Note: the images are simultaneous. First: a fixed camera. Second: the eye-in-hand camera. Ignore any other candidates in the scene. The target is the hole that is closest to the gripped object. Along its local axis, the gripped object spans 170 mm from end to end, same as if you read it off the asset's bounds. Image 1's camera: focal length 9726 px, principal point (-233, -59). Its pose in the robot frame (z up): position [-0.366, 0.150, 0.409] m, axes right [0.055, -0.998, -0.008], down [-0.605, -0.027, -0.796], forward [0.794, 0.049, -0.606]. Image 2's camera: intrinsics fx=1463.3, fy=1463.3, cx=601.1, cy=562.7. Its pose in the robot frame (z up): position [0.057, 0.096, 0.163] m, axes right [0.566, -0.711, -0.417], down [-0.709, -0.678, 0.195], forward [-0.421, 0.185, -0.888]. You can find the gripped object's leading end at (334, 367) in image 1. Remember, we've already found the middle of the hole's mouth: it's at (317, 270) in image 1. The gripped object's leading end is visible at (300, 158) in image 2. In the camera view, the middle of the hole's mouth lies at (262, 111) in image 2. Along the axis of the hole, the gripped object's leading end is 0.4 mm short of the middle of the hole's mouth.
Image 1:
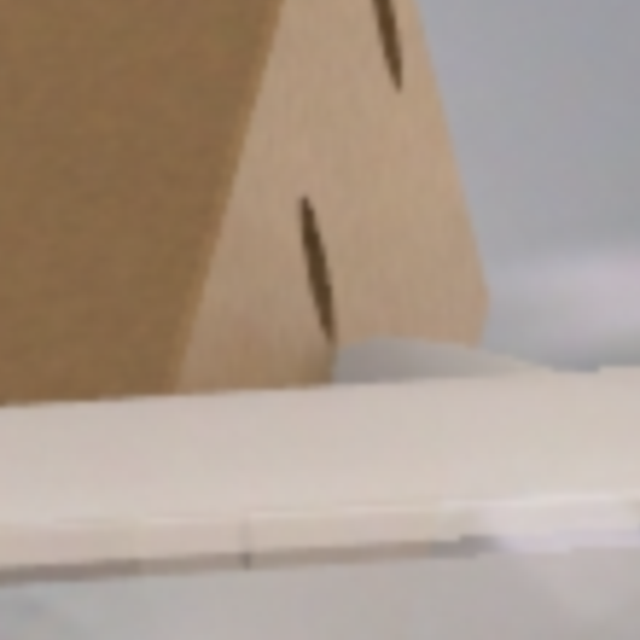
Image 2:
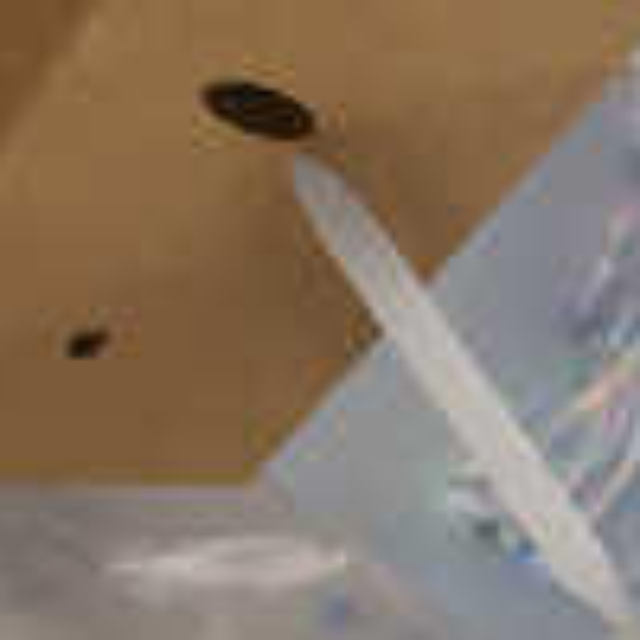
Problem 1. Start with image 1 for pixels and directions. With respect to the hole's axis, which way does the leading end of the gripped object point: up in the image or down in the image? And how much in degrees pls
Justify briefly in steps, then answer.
Leading end at (334, 367)
10 mm back along its center line: (519, 414)
If it were straight, that would be at (521, 360)
The difference has a component of 54.7 px down in the image
At about 19.26 px/mm, that's 54.7 / 19.26 = 2.8 mm
Its tail end leans asin(2.8 / 10) = 16° that way, so its leading end points up in the image
=> 16° up

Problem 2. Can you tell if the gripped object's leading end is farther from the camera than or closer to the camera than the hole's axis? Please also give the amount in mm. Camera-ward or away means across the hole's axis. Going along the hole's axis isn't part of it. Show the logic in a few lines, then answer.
Image 1: leading end at (334, 367), hole at (317, 270)
Image 2: leading end at (300, 158), hole at (262, 111)
Let g be the gap along the axis, d the offset away from image 1's camera, and s the offset downward in image 1
s ≈ 5.1 mm
In image 1 it looks 0.7 mm out along the axis: 0.97 g + 0.26 d = 0.7
In image 2 it looks 0.6 mm across the axis (right is positive): 0.99 d - 0.13 s = 0.6
Solving: g = 0.4 mm, d = 1.3 mm
=> 1.3 mm farther

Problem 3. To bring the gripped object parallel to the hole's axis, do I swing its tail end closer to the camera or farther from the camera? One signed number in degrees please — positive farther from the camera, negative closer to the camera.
-6

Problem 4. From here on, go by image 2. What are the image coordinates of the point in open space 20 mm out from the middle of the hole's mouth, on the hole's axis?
(415, 367)

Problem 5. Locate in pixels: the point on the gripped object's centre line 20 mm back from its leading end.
(479, 416)

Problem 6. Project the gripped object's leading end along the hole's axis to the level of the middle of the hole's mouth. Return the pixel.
(298, 154)

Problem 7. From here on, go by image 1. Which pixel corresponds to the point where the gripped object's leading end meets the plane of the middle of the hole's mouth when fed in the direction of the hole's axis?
(328, 367)
